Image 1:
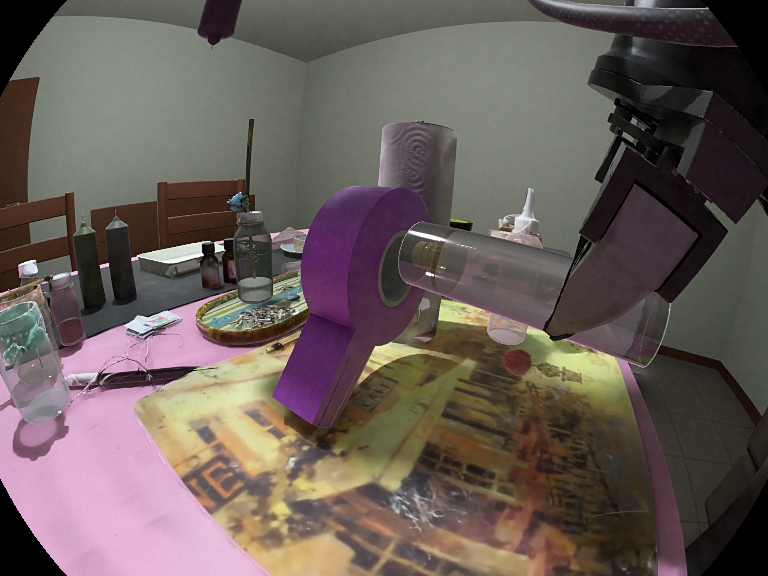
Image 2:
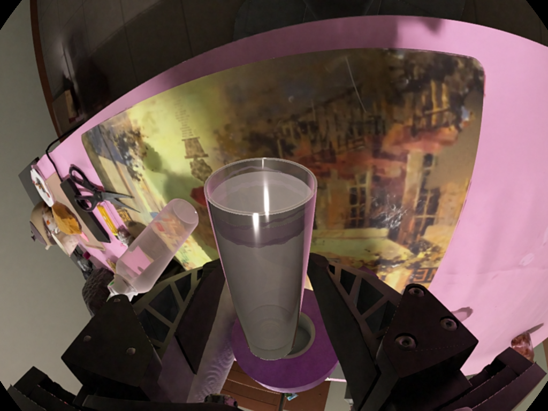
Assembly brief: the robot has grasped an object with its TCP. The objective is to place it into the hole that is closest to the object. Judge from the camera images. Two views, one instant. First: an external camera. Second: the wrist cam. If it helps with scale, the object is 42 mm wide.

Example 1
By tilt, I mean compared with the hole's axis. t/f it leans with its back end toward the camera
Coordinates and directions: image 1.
true
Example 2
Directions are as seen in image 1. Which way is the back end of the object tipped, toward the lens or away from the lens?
Toward the lens
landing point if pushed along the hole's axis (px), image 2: (271, 340)
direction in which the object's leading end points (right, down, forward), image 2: [0.01, 0.82, 0.58]
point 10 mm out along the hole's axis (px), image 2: (285, 328)
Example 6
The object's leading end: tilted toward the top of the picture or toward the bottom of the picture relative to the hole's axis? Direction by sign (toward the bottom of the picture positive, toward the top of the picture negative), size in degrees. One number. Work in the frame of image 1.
-4
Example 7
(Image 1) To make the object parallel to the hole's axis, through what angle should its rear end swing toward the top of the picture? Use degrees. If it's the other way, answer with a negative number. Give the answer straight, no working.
+4
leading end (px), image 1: (418, 253)
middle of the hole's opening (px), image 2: (287, 332)
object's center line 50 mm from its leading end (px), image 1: (488, 273)
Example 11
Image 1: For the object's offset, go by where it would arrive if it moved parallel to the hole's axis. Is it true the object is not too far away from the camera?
No
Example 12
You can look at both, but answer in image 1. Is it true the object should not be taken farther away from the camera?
Yes
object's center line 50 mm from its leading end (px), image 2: (268, 312)
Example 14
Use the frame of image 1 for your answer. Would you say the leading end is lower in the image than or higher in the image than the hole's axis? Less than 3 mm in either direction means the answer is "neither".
higher
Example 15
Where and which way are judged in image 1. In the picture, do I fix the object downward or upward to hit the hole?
Fix it downward in the picture.
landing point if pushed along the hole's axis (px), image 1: (409, 251)
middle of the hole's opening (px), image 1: (399, 269)
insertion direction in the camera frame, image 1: [-0.84, -0.22, 0.50]
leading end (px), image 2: (270, 337)
